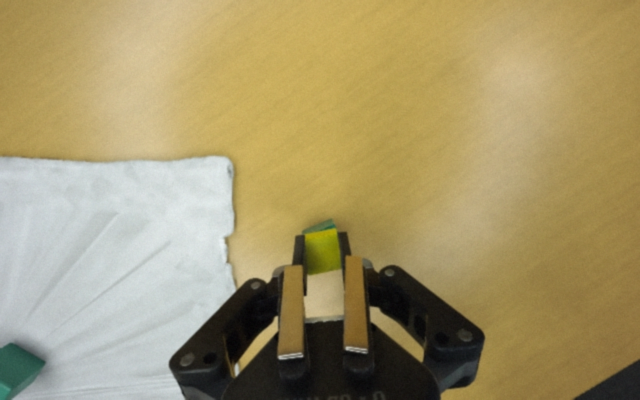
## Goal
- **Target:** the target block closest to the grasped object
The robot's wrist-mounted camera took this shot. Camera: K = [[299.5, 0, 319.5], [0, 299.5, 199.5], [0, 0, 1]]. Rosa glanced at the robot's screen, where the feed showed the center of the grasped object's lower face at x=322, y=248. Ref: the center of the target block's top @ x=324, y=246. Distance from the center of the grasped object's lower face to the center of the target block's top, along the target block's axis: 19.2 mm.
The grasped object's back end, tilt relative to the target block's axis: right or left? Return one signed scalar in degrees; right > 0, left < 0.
-2
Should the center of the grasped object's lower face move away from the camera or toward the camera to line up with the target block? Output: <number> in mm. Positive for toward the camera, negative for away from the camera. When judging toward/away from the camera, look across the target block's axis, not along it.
-4.9
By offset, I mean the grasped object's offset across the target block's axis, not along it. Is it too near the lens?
Yes
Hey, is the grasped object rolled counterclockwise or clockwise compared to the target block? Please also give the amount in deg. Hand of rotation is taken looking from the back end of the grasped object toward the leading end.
clockwise, 11°
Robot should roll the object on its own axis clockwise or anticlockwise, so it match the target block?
anticlockwise
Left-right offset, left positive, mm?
1.8 mm
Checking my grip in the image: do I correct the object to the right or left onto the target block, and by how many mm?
Right, 1.8 mm
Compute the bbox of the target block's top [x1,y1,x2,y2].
[300, 224, 347, 268]
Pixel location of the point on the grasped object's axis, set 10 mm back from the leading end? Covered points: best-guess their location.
x=322, y=252
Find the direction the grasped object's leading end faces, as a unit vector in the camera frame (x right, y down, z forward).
[-0.01, -0.16, 0.99]
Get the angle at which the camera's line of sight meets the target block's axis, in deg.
17°
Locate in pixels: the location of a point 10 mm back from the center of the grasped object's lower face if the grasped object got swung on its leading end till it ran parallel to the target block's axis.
x=322, y=252
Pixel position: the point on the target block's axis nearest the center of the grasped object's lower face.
x=325, y=254
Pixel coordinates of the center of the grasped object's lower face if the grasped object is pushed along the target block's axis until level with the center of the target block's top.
x=321, y=241
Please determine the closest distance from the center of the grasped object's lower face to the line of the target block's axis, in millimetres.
5.2 mm
